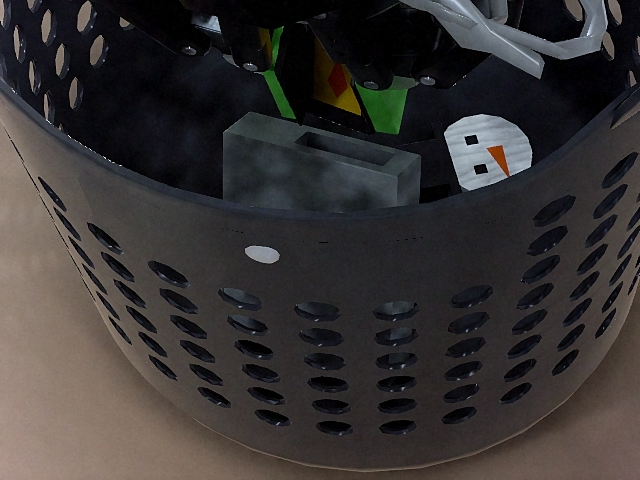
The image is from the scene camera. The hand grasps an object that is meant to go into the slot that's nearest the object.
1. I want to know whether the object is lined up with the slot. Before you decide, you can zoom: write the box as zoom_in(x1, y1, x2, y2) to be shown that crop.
zoom_in(260, 30, 440, 210)
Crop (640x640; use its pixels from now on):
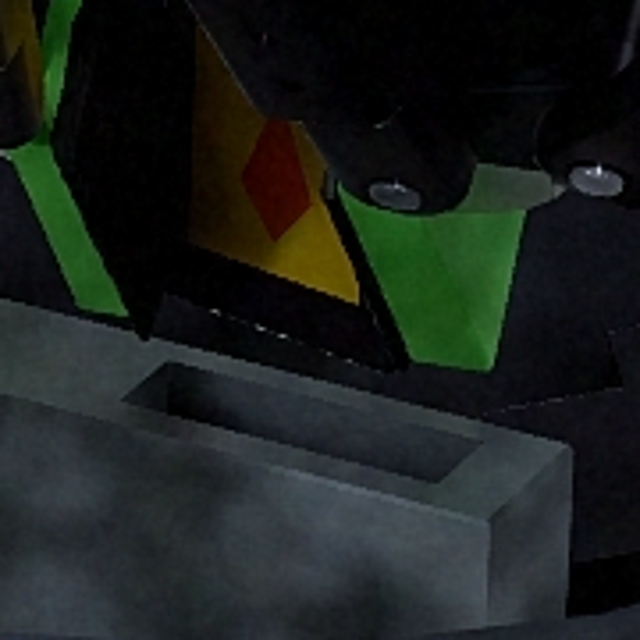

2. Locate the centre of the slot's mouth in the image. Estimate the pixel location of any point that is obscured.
(300, 421)

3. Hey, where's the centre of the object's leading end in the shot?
(297, 319)

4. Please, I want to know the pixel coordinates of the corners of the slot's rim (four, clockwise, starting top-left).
(118, 401), (167, 359), (484, 441), (437, 484)

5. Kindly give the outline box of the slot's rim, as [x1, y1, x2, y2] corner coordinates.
[118, 359, 484, 484]

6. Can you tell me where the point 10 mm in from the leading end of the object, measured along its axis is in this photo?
(301, 218)

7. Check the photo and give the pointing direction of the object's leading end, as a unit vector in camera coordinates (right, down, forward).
[-0.03, 0.87, 0.48]

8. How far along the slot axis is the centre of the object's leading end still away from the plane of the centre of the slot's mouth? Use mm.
10.3 mm

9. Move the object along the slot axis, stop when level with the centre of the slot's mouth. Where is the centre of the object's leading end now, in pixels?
(294, 421)

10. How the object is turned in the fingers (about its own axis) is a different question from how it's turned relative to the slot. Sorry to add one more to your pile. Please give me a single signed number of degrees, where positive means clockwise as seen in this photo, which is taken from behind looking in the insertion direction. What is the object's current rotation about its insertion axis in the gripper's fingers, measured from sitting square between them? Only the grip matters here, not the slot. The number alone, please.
22

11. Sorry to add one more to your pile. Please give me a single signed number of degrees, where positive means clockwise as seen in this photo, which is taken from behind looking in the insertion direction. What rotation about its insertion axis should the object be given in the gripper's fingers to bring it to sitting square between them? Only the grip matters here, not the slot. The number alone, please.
-22

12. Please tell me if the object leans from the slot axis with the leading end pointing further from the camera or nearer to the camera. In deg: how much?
0°

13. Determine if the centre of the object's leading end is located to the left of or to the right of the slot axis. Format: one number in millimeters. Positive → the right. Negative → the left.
-0.6

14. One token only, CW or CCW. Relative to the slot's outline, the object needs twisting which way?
CCW

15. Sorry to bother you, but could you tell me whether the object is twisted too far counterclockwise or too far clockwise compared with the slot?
Clockwise

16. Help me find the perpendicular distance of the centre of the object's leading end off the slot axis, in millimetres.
0.6
